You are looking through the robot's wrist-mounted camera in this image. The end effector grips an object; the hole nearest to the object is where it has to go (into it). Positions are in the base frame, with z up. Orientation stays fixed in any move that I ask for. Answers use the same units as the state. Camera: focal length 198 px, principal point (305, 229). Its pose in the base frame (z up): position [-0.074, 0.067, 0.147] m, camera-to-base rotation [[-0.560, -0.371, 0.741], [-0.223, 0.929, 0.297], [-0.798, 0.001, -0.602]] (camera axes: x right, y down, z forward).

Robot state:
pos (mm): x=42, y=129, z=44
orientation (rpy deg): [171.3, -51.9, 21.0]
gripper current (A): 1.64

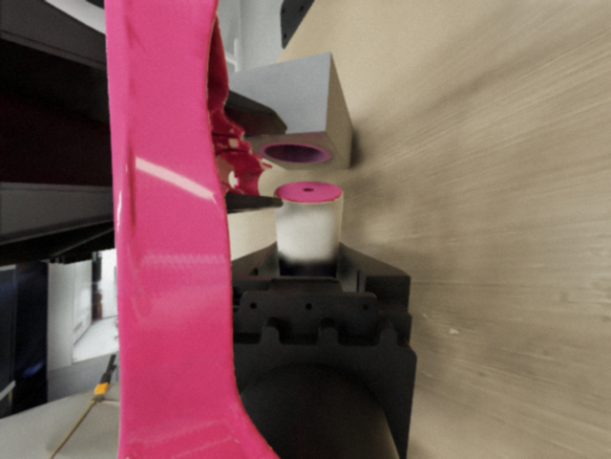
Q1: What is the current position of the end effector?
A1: x=42, y=129, z=44
